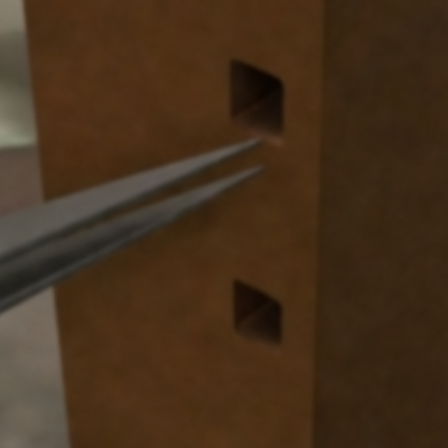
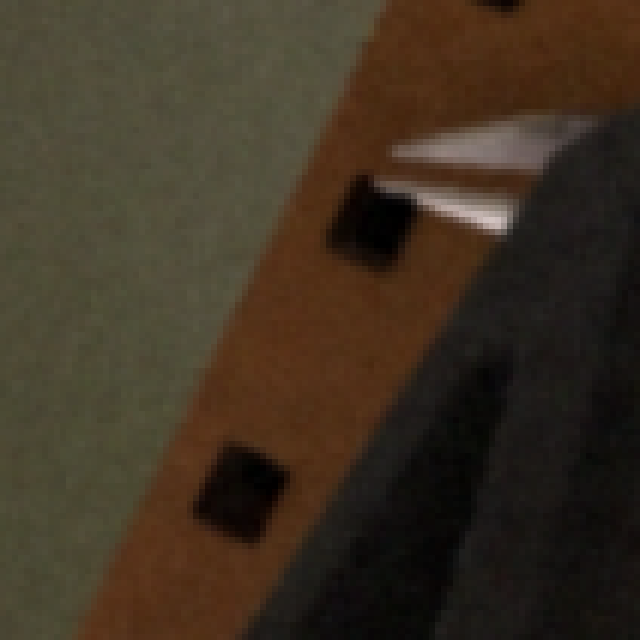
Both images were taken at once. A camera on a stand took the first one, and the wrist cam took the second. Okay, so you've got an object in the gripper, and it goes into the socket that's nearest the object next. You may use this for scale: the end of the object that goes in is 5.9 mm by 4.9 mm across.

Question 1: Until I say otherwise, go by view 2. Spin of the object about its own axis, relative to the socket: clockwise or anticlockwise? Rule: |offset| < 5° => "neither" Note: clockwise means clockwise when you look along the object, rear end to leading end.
neither
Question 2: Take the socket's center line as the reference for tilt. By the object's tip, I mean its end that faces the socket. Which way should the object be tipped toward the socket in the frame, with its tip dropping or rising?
dropping
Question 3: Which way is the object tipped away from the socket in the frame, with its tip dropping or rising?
rising
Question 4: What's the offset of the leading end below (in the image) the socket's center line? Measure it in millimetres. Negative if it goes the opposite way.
-4.7
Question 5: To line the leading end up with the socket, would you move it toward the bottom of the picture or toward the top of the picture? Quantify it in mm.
down, 4.7 mm
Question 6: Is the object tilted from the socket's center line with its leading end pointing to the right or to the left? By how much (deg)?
left, 23°
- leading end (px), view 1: (261, 154)
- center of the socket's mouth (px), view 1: (256, 102)
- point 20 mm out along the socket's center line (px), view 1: (94, 204)
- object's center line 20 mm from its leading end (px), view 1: (56, 240)
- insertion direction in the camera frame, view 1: [0.63, -0.46, 0.63]
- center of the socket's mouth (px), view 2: (371, 224)
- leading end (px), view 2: (383, 168)
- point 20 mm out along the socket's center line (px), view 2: (342, 228)
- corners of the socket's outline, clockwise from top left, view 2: (357, 169), (423, 201), (385, 278), (320, 246)
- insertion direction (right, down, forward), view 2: [0.00, 0.12, 0.99]
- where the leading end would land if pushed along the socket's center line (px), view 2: (384, 168)
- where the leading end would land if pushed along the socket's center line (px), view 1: (266, 151)
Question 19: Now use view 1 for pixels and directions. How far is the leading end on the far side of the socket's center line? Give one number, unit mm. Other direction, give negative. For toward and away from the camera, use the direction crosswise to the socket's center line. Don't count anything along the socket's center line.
2.5
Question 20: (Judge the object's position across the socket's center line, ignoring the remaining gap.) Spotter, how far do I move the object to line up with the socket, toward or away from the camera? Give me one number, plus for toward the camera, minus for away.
+2.5 mm
